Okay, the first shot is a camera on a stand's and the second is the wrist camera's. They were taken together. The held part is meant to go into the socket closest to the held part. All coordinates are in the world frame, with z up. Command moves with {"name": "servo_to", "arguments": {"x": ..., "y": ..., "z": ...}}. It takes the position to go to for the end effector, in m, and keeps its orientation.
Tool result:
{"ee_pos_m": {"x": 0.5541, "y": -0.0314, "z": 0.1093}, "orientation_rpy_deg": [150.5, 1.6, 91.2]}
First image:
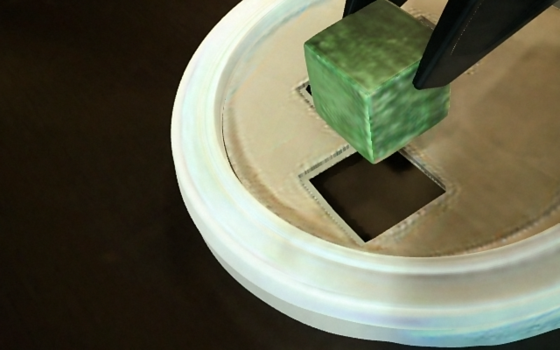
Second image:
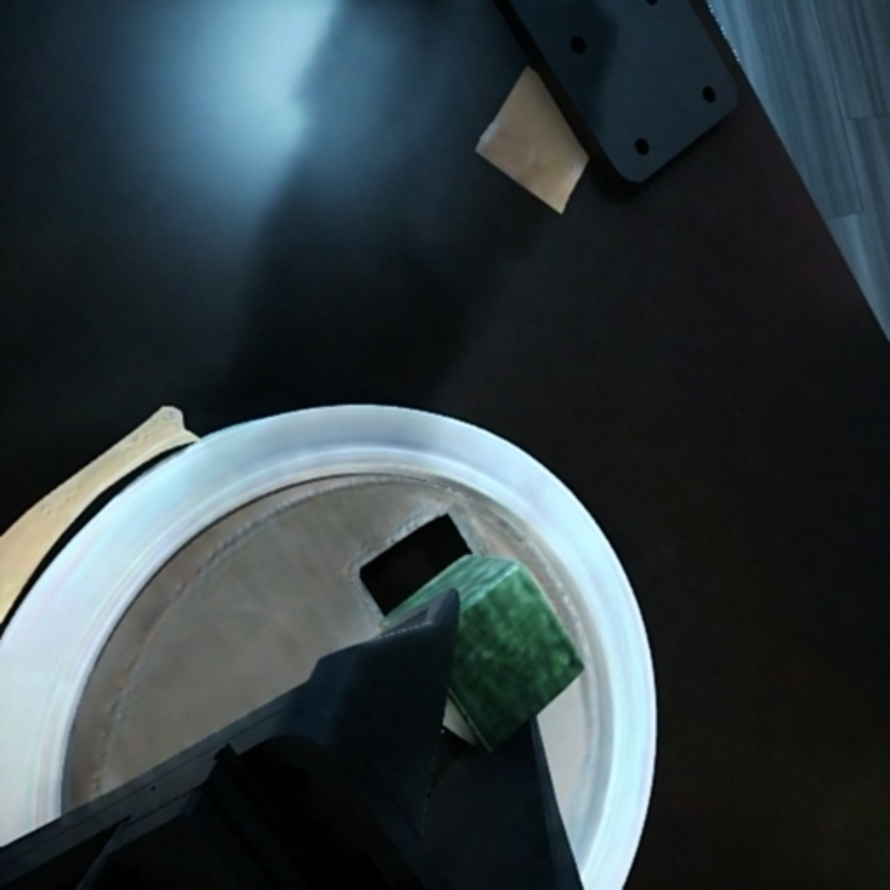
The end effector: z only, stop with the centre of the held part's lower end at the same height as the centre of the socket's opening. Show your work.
Now at {"x": 0.5541, "y": -0.0314, "z": 0.1093}
Move by {"x": 0.0000, "y": 0.0000, "z": -0.0220}
x: 0.5541 + 0.0000 = 0.5541
y: -0.0314 + 0.0000 = -0.0314
z: 0.1093 - 0.0220 = 0.0873
Final answer: {"name": "servo_to", "arguments": {"x": 0.5541, "y": -0.0314, "z": 0.0873}}

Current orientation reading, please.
[150.5, 1.6, 91.2]

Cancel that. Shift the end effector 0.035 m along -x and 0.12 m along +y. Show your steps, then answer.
Now at {"x": 0.5541, "y": -0.0314, "z": 0.1093}
Move by {"x": -0.0350, "y": 0.1200, "z": 0.0000}
x: 0.5541 - 0.0350 = 0.5191
y: -0.0314 + 0.1200 = 0.0886
z: 0.1093 + 0.0000 = 0.1093
Final answer: {"name": "servo_to", "arguments": {"x": 0.5191, "y": 0.0886, "z": 0.1093}}
